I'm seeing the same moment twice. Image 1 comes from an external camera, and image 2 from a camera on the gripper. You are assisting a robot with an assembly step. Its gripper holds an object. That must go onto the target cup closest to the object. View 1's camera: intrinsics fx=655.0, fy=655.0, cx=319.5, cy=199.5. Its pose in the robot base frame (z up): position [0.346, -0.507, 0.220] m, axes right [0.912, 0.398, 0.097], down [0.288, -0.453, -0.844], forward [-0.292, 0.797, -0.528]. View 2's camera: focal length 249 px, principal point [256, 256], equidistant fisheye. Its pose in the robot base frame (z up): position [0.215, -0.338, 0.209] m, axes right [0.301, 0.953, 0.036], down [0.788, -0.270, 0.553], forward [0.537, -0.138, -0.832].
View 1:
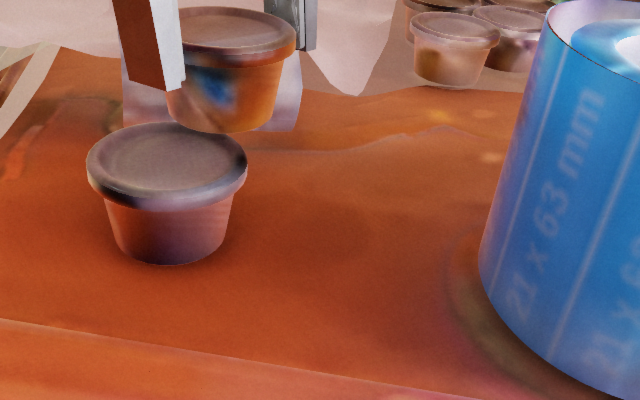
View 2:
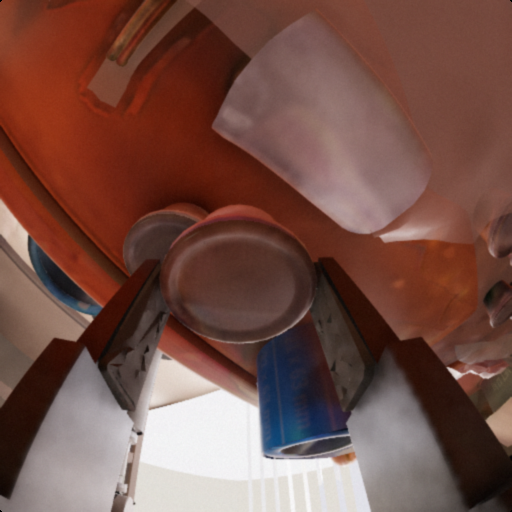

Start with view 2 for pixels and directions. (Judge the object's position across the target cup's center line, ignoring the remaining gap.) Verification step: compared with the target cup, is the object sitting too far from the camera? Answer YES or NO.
NO

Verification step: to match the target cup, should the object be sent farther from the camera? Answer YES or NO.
YES

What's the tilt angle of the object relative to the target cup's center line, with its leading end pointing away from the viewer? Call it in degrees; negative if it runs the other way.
+1.1

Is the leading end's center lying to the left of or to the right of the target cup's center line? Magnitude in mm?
right, 22 mm

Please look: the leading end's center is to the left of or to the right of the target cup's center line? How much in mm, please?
right, 22 mm

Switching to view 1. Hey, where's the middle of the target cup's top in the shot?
[168, 154]

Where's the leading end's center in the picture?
[221, 112]

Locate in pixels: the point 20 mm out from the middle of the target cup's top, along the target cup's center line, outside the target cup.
[166, 82]

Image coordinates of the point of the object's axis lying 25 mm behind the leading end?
[221, 28]

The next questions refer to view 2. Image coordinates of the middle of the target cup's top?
[171, 265]

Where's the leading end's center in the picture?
[239, 245]

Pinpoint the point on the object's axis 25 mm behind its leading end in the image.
[237, 294]

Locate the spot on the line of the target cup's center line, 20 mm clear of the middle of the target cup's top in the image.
[157, 302]

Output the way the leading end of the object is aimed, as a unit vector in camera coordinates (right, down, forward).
[-0.04, -0.54, 0.84]

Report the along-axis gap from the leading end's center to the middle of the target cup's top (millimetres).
1 mm

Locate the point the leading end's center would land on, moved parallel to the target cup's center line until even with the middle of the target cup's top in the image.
[239, 243]

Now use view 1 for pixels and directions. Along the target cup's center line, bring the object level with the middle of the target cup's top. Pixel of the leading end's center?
[220, 116]

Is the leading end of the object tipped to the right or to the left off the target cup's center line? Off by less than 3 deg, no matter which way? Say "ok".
ok
